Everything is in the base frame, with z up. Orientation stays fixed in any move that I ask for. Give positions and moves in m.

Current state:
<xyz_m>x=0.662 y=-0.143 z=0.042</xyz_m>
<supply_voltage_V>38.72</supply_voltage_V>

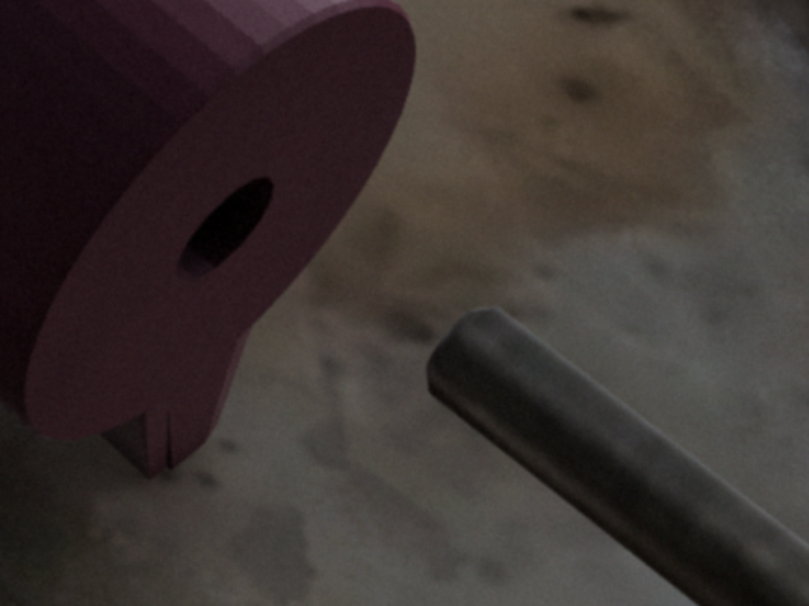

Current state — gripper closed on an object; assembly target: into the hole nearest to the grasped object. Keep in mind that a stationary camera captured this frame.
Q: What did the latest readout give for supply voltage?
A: 38.72 V
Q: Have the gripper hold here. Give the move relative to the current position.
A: x=0.000 y=0.000 z=0.000
